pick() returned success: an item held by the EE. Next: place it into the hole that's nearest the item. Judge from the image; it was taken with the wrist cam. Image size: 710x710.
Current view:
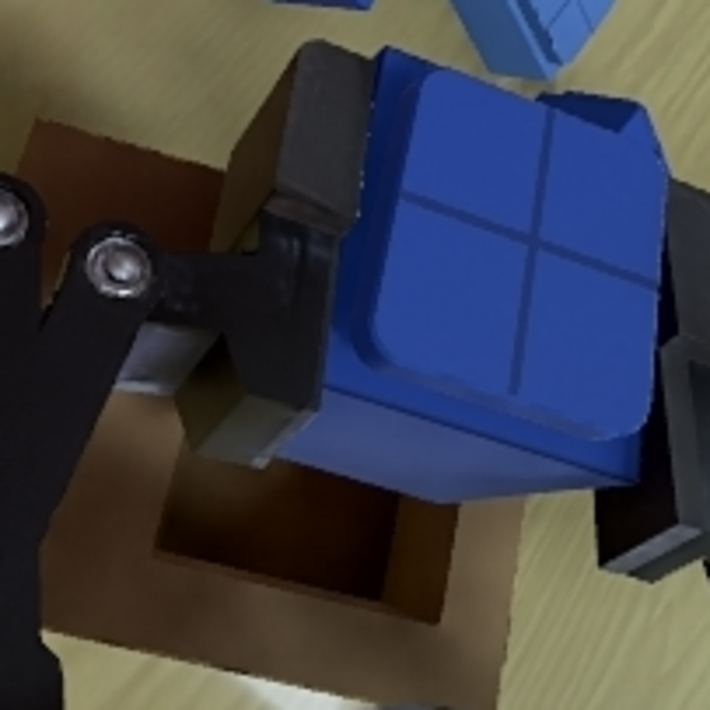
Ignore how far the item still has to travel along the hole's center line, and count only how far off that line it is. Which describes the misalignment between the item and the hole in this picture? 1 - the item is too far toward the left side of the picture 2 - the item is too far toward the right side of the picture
2
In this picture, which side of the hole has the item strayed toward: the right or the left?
It has strayed toward the right.
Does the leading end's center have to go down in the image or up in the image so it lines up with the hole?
down
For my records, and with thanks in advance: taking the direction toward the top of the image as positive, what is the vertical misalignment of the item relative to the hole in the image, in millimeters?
+12 mm
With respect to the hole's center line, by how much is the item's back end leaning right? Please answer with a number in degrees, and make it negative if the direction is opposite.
8
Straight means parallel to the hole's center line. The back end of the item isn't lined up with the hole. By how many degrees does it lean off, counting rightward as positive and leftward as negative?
+8°
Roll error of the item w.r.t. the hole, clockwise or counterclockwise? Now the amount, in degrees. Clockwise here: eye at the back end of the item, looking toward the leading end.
1 degree clockwise
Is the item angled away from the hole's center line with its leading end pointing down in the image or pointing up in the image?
down
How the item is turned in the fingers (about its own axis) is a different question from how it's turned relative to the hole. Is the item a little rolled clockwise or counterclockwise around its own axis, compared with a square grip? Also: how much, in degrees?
0 degrees
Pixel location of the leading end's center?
(347,326)
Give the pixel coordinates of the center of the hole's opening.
(332,433)
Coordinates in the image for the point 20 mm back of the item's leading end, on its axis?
(419,293)
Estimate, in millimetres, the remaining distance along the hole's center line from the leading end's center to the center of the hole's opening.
Can't tell exactly when looking along the axis: probably 0 to 12 mm. A side view would help.
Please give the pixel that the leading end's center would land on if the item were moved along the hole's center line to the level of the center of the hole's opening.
(339,330)
